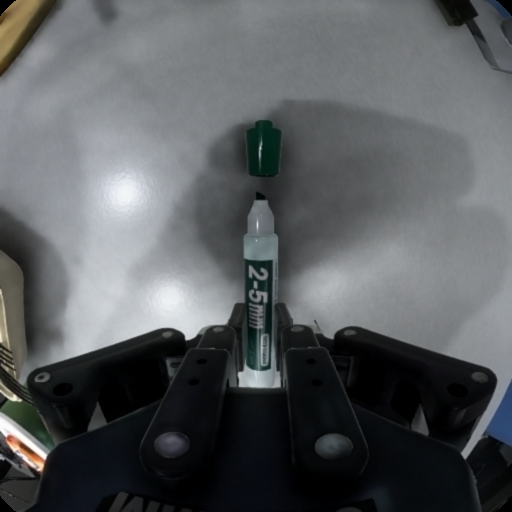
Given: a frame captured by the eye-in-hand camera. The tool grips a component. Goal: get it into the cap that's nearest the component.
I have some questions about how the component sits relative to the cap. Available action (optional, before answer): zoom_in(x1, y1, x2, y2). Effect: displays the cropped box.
zoom_in(190, 140, 300, 250)
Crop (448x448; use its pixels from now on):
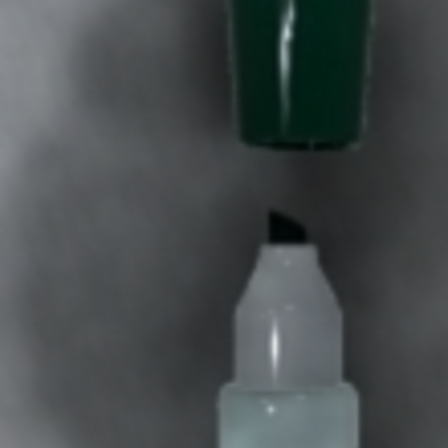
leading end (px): (280, 209)
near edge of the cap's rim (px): (300, 141)
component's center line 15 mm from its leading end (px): (281, 329)
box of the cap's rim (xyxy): [244, 141, 354, 149]
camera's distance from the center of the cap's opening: 12.3 cm
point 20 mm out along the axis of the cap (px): (298, 306)
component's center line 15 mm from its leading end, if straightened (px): (279, 329)
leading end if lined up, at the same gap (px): (299, 209)
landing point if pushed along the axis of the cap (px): (280, 145)

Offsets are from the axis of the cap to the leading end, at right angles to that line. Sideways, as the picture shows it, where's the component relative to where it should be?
Too far left

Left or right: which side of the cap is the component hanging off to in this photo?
left

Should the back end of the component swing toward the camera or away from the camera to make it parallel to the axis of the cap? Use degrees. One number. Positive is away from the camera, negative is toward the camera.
4

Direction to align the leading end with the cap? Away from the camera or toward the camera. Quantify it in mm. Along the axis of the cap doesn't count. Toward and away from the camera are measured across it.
Hard to tell from this view: somewhere between 23.0 mm toward and 5.0 mm away. A closer look or another angle would help.

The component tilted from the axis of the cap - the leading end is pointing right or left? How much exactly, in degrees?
1° left
